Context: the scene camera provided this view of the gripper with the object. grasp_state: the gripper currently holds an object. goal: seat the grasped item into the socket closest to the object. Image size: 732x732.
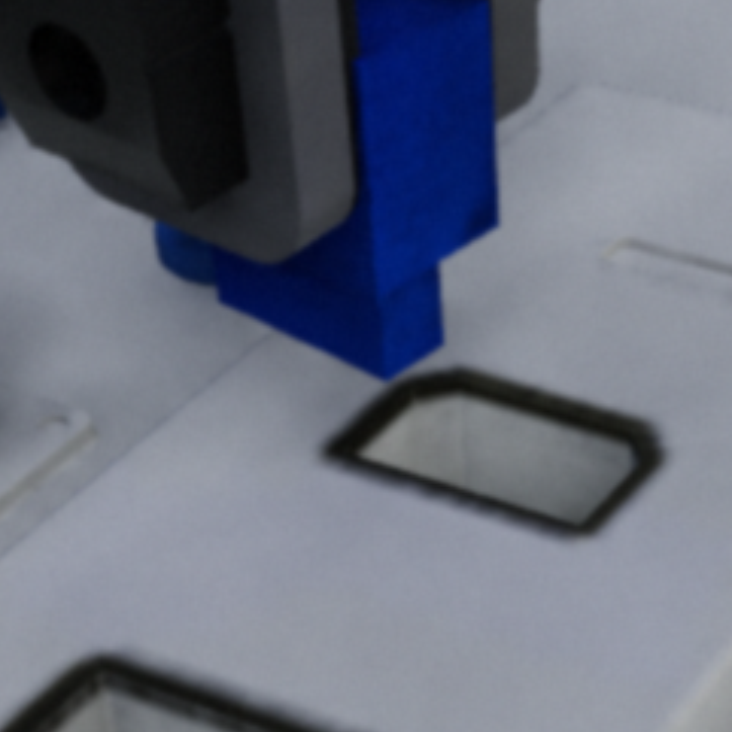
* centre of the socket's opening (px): [502, 445]
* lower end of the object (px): [340, 317]
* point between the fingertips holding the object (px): [297, 52]
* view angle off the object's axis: 58°
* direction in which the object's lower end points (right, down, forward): [-0.03, 0.85, 0.52]
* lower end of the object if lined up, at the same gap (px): [494, 317]
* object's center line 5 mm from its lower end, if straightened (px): [334, 258]
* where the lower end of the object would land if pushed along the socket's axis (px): [352, 445]
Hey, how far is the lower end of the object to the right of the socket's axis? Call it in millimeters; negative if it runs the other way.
-10.9
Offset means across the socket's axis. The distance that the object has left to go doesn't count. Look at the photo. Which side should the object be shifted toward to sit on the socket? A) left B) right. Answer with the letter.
B
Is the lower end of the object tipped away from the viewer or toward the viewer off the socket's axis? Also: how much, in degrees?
toward, 1°
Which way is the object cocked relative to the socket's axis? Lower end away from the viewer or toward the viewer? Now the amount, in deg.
toward, 1°
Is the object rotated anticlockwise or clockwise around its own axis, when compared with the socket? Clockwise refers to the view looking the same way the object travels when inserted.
clockwise
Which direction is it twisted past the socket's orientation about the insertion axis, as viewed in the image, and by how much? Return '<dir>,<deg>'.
clockwise,10
